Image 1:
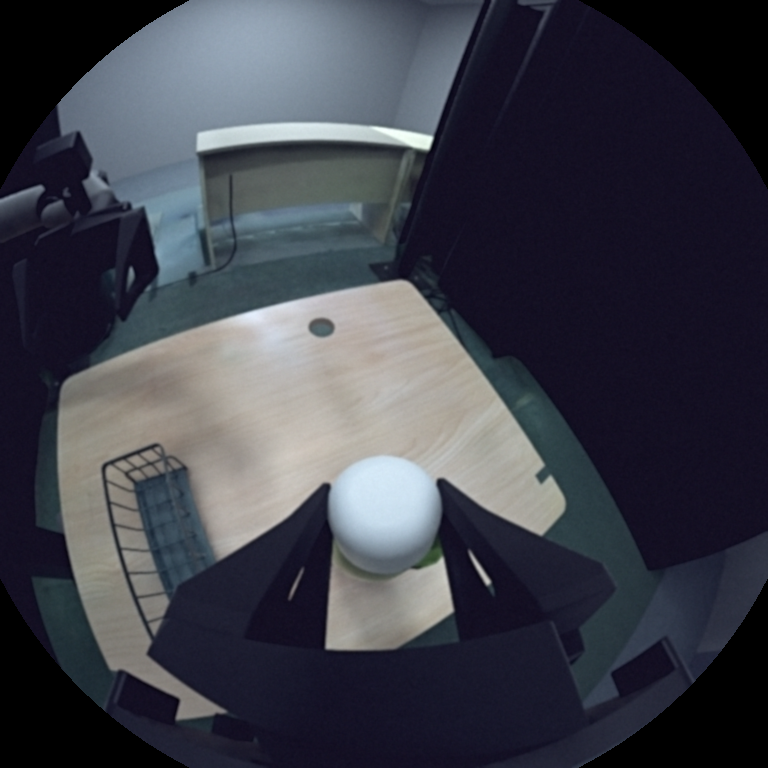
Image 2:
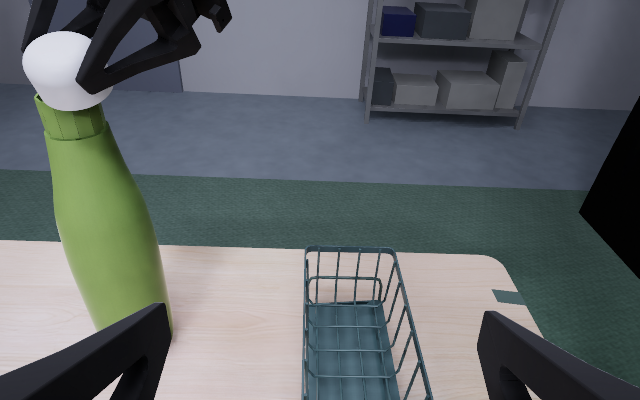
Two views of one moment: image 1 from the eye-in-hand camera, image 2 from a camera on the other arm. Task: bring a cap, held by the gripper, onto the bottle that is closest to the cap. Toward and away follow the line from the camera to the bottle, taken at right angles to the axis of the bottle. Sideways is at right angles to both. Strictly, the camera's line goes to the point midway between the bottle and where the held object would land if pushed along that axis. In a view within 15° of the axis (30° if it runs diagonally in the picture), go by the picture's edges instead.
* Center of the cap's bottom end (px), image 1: (384, 526)
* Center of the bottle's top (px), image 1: (416, 530)
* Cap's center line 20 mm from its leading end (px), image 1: (384, 505)
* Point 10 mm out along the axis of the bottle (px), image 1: (423, 528)
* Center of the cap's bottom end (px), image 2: (77, 86)
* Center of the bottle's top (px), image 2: (66, 93)
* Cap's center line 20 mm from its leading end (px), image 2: (63, 60)
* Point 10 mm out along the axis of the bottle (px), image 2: (61, 78)
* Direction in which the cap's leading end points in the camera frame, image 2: [-0.07, 0.55, 0.83]
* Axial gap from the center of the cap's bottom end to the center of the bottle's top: 8 mm
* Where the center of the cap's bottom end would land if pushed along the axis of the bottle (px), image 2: (81, 99)
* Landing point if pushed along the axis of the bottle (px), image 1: (380, 528)
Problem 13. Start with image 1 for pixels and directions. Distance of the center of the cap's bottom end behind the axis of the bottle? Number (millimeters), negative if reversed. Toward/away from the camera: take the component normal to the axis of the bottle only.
-16
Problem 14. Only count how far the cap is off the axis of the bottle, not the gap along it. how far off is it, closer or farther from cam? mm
closer, 16 mm
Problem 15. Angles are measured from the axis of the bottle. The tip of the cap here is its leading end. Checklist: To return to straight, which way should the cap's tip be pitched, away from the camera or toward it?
The tip should be pitched 7° toward the camera.
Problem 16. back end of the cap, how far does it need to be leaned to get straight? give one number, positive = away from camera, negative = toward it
+7°
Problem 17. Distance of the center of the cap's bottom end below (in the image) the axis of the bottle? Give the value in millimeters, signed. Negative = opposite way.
-6
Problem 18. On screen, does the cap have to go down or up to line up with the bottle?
Down
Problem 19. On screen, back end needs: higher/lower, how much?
Lower, 22°
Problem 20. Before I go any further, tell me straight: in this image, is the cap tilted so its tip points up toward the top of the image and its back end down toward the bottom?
No
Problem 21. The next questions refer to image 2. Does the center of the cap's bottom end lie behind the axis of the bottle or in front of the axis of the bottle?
In front
